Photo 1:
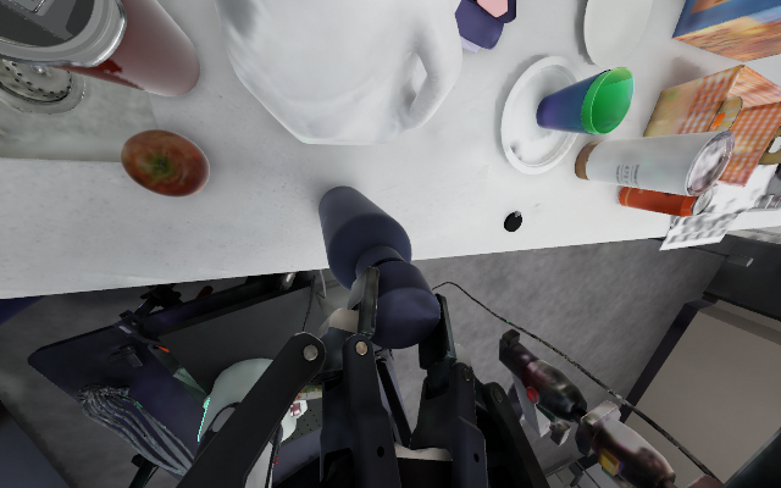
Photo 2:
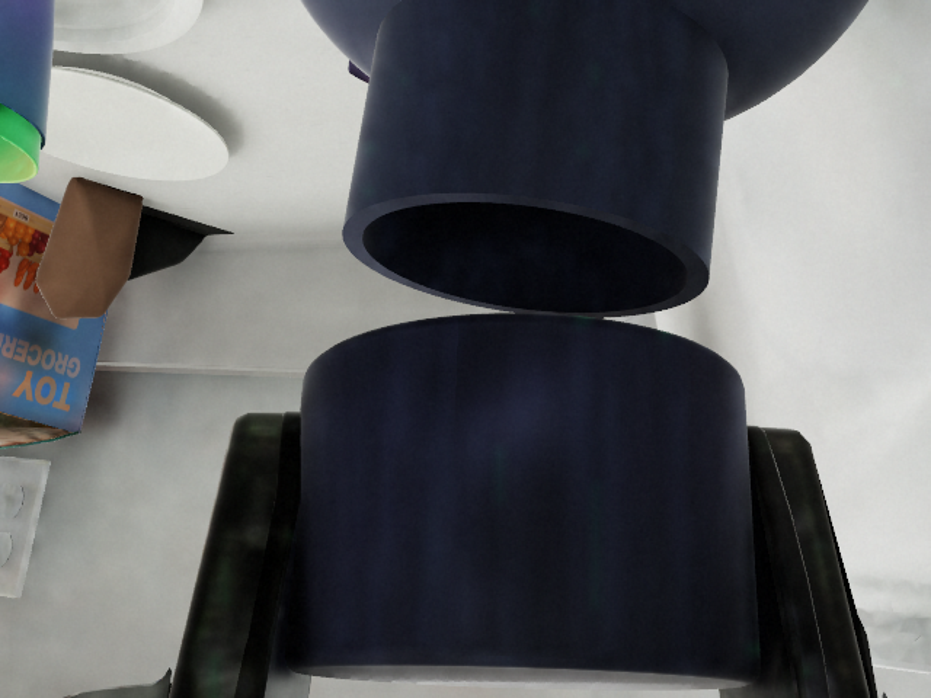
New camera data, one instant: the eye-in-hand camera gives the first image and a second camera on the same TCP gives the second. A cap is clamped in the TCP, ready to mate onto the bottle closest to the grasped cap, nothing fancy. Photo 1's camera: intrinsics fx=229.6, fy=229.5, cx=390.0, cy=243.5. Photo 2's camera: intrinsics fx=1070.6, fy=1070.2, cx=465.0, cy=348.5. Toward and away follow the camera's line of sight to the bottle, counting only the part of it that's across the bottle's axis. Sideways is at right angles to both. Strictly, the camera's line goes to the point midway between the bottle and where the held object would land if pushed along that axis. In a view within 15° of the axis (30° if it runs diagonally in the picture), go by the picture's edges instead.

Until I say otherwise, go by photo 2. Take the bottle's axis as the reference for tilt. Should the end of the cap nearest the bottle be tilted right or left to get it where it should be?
right

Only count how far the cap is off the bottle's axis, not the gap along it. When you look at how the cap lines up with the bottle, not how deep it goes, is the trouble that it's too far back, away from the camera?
Yes

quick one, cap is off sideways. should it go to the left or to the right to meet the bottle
to the left

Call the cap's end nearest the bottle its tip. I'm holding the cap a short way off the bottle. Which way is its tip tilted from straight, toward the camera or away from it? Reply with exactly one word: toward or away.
away

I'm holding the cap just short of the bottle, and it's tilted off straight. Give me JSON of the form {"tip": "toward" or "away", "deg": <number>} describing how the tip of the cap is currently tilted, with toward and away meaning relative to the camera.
{"tip": "away", "deg": 6.2}
